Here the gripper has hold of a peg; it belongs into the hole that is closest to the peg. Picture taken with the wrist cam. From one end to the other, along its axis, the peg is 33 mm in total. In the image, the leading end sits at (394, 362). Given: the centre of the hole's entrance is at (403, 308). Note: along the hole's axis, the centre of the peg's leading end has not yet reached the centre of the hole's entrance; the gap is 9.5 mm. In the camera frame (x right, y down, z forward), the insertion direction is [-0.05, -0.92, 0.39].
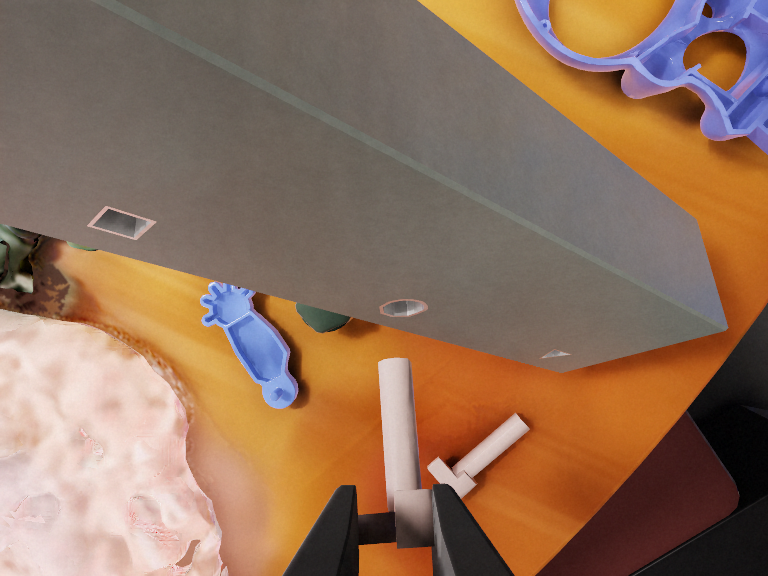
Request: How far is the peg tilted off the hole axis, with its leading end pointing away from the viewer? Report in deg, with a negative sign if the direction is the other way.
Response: 0
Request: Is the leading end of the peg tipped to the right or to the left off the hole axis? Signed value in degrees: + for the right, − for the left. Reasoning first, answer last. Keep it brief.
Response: Leading end at (394, 362)
30 mm back along its center line: (406, 531)
If it were straight, that would be at (404, 531)
The difference has a component of 1.8 px to the right
At about 5.84 px/mm, that's 1.8 / 5.84 = 0.3 mm
Its back end leans asin(0.3 / 30) = 1° that way, so its leading end points to the left
Final answer: -1
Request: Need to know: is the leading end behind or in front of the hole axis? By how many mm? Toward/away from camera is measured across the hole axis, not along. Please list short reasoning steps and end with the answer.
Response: Leading end at (394, 362), hole at (403, 308)
Gap along the axis ≈ 9.5 mm
Pushed straight in, it lands at (391, 315)
Its miss has a component of 6.4 px away from the viewer
Scale that way ≈ 1.82 px/mm
Offset = 6.4 / 1.82 = 3.5 mm
Final answer: 3.5 mm behind
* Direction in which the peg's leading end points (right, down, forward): [-0.06, -0.92, 0.39]
